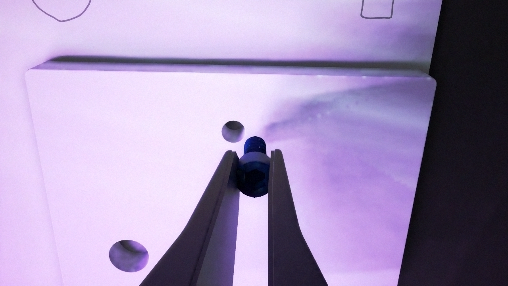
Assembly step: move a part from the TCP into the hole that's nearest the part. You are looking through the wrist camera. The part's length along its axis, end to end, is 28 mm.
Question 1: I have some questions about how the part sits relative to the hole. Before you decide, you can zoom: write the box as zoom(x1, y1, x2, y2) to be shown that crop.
zoom(190, 90, 300, 200)
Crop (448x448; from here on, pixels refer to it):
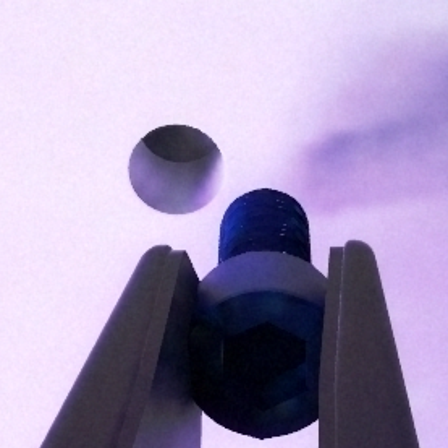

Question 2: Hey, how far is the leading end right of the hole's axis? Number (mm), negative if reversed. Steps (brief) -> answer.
Leading end at [264, 227], hole at [176, 170]
Gap along the axis ≈ 9.3 mm
Pushed straight in, it lands at [262, 189]
Its miss has a component of 86.2 px right
Scale that way ≈ 10.63 px/mm
Offset = 86.2 / 10.63 = 8.1 mm
Answer: 8.1

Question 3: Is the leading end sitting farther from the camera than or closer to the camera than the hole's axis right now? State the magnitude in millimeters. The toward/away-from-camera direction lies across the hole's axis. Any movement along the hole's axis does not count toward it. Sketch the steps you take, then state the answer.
Leading end at [264, 227], hole at [176, 170]
Gap along the axis ≈ 9.3 mm
Pushed straight in, it lands at [262, 189]
Its miss has a component of 17.6 px farther from the camera
Scale that way ≈ 9.93 px/mm
Offset = 17.6 / 9.93 = 1.8 mm
Answer: 1.8 mm farther

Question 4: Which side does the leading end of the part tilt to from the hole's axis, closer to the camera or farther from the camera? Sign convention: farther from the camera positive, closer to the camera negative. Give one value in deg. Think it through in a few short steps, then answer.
Leading end at [264, 227]
20 mm back along its center line: [264, 322]
If it were straight, that would be at [269, 327]
The difference has a component of 5.4 px closer to the camera
At about 11.49 px/mm, that's 5.4 / 11.49 = 0.5 mm
Its back end leans asin(0.5 / 20) = 1° that way, so its leading end points farther from the camera
Answer: 1

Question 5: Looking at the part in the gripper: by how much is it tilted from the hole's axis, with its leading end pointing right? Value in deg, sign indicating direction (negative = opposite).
1

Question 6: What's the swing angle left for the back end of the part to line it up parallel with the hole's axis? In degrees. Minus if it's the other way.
-1

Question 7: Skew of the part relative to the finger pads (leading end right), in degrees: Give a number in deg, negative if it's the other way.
-5
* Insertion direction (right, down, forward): [-0.02, -0.38, 0.92]
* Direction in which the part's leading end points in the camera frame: [0.00, -0.36, 0.93]
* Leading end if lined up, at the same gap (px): [173, 207]
